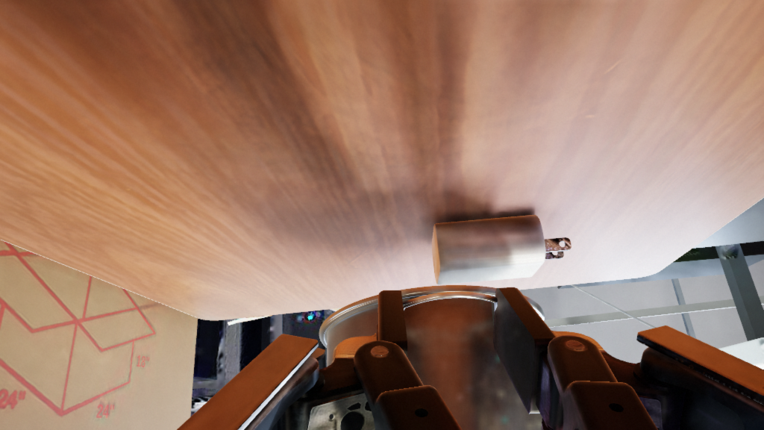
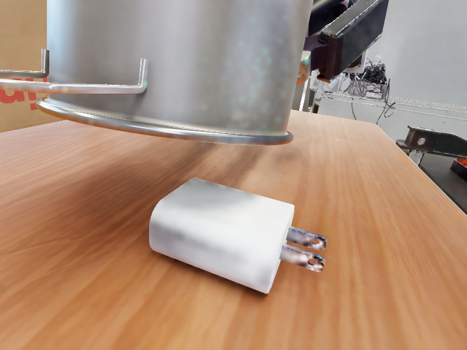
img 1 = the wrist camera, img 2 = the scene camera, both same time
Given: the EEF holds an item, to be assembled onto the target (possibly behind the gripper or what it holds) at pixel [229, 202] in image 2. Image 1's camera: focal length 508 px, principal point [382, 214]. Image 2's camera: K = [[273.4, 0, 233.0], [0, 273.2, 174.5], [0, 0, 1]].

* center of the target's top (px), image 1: [487, 274]
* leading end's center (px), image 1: [430, 328]
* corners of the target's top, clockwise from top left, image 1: [439, 270], [546, 260], [531, 278], [435, 286]
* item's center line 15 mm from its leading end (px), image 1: [433, 363]
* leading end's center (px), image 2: [178, 121]
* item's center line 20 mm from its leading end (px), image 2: [183, 72]
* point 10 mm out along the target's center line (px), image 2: [232, 179]
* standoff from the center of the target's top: 24.5 mm
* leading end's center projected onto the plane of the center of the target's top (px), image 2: [176, 174]
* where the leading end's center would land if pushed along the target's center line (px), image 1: [424, 274]
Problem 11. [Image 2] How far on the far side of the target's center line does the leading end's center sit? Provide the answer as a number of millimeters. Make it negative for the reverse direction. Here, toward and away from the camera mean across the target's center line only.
22.3
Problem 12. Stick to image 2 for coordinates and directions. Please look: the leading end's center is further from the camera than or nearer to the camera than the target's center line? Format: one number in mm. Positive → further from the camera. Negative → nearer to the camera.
22.3
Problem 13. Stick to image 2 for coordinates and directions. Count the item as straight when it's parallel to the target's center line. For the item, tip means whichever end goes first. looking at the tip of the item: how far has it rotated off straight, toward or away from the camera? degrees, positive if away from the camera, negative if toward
-8.1°
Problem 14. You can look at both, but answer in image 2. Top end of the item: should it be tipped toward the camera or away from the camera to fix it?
toward
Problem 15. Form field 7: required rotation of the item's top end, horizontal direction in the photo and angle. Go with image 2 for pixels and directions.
Left, 2.8°
